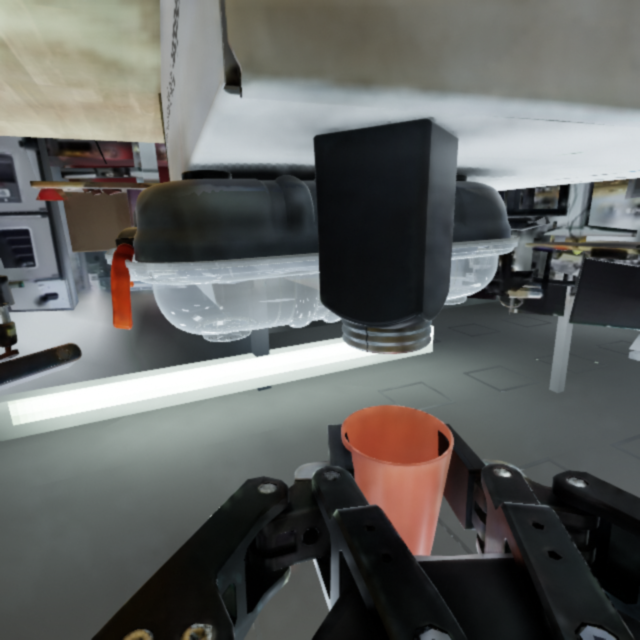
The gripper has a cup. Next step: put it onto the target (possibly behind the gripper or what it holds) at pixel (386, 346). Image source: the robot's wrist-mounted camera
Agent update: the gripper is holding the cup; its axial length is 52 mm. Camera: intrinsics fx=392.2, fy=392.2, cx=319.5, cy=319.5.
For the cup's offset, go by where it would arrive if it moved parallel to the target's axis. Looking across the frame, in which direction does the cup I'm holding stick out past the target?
To the right.

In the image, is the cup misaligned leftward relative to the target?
No

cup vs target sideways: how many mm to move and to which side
4.0 mm, left

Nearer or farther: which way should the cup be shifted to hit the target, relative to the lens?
Farther

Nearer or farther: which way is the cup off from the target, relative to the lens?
Nearer
